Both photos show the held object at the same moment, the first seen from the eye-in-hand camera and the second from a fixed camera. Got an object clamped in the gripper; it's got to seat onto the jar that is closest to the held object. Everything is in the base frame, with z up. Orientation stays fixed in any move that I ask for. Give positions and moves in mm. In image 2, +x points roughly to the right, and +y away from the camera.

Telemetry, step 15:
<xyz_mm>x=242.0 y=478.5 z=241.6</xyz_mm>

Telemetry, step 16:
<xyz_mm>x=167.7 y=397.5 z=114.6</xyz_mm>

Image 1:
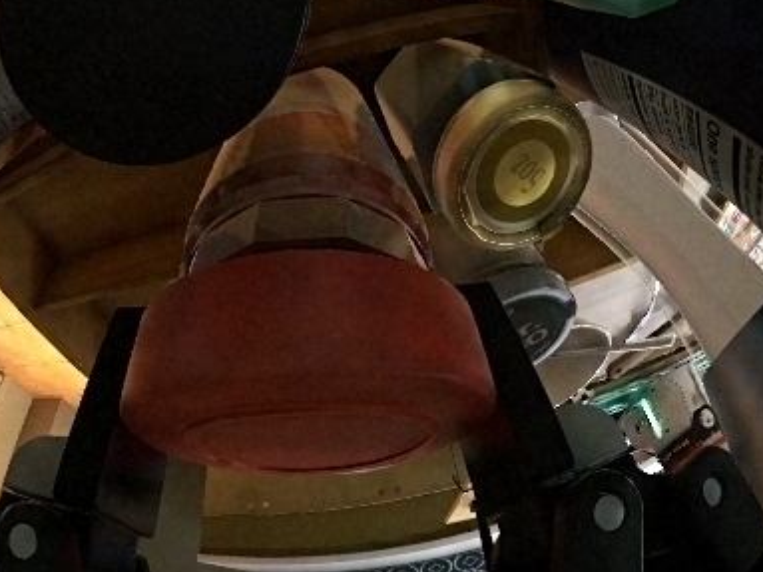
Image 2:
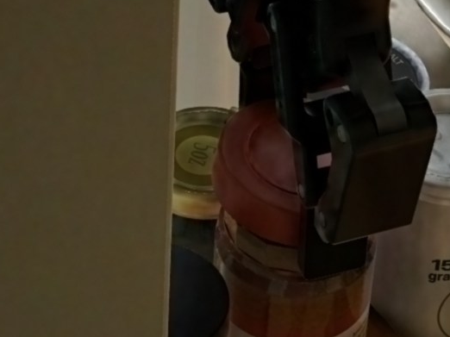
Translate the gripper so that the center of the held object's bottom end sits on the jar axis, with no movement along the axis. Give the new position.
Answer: x=169.6 y=398.6 z=114.6
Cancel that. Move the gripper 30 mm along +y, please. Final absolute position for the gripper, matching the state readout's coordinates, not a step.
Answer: x=167.7 y=427.5 z=114.6
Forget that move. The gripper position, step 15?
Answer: x=242.0 y=478.5 z=241.6
